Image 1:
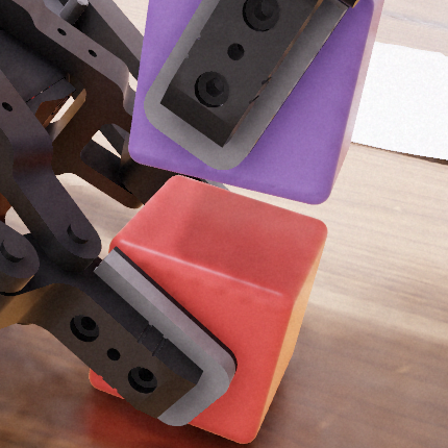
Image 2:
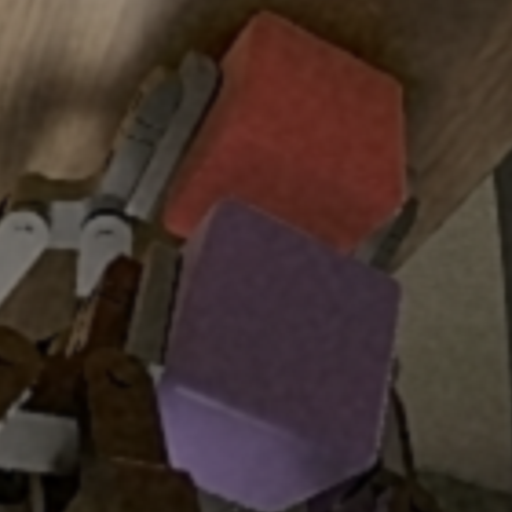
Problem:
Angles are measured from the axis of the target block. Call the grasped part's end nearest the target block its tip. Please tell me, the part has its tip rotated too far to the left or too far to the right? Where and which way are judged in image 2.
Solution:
Too far to the right.

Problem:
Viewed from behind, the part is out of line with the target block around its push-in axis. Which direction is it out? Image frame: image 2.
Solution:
Counterclockwise

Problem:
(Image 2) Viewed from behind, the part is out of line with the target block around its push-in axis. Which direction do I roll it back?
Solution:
Clockwise

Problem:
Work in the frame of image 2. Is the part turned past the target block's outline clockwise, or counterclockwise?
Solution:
counterclockwise
